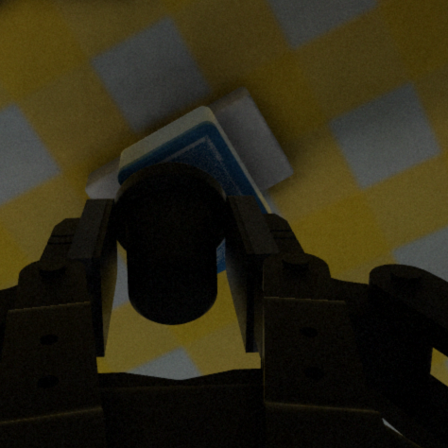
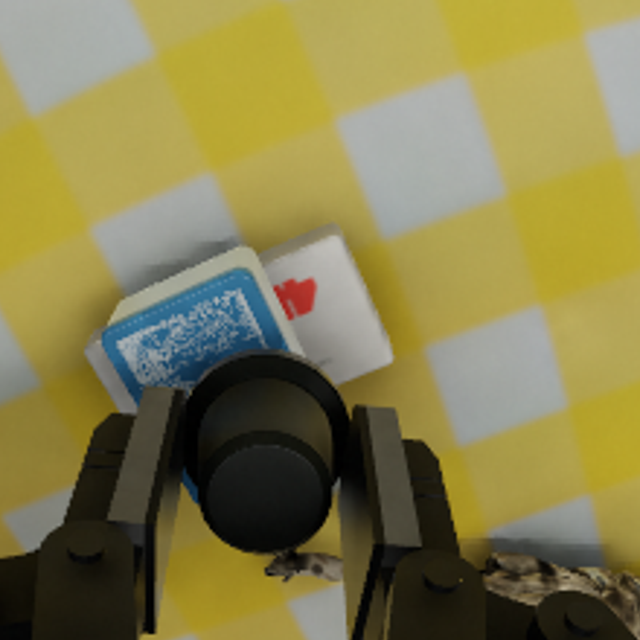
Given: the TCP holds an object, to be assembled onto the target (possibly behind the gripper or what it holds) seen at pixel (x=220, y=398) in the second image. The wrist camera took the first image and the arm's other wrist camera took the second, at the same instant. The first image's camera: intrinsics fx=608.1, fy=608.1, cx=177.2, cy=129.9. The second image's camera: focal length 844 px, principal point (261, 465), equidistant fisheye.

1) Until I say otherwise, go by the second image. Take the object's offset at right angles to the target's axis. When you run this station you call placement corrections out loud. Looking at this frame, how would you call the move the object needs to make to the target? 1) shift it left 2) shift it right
1
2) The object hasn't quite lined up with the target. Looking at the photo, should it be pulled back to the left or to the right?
It should be pulled back to the left.
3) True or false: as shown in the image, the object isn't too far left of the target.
True
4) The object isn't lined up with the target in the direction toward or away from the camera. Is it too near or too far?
Too far
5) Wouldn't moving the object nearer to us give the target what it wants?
Yes
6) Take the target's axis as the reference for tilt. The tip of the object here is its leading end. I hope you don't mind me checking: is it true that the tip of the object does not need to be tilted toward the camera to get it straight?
No
